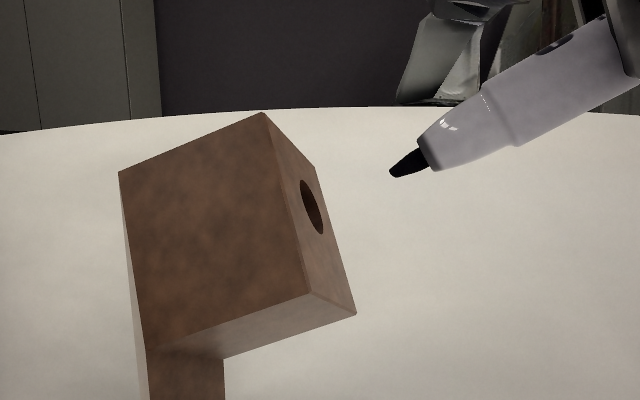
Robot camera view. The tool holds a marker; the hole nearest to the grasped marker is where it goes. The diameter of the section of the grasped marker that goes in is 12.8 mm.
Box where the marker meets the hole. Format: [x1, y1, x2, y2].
[210, 0, 550, 340]
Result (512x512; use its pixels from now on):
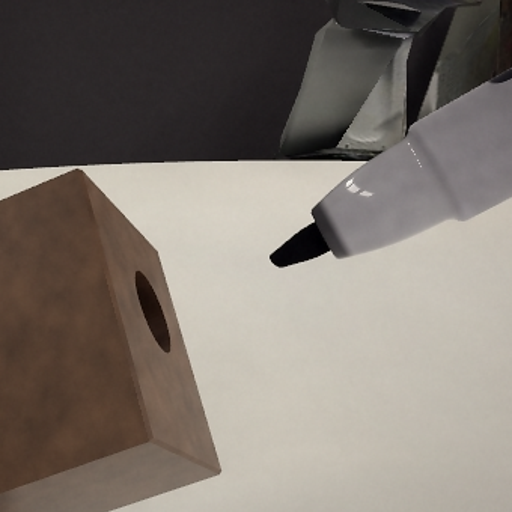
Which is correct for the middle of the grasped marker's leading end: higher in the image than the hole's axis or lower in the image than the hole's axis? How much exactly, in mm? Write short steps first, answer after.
Leading end at (273, 262), hole at (153, 311)
Gap along the axis ≈ 20.3 mm
Pushed straight in, it lands at (151, 308)
Its miss has a component of 3.2 px toward the top of the picture
Scale that way ≈ 6.36 px/mm
Offset = 3.2 / 6.36 = 0.5 mm
=> higher, 0.5 mm
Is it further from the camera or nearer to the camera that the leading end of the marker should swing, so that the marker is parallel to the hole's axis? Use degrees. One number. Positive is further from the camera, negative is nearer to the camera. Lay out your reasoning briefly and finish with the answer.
If it were straight, the marker would be seen about 86° from end-on
It's seen about 84° from end-on
Its tail end leans 86 - 84 = 2° nearer to the camera, so its leading end points further from the camera
=> -2
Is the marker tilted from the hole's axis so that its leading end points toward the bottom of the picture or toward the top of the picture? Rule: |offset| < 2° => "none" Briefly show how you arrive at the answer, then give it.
Leading end at (273, 262)
30 mm back along its center line: (454, 164)
If it were straight, that would be at (466, 189)
The difference has a component of 28.1 px toward the top of the picture
At about 6.85 px/mm, that's 28.1 / 6.85 = 4.1 mm
Its tail end leans asin(4.1 / 30) = 8° that way, so its leading end points toward the bottom of the picture
=> down
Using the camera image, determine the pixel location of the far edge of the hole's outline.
(161, 308)
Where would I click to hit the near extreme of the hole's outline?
(144, 315)
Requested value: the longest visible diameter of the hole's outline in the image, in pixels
88 px
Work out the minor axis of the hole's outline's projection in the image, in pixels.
19 px
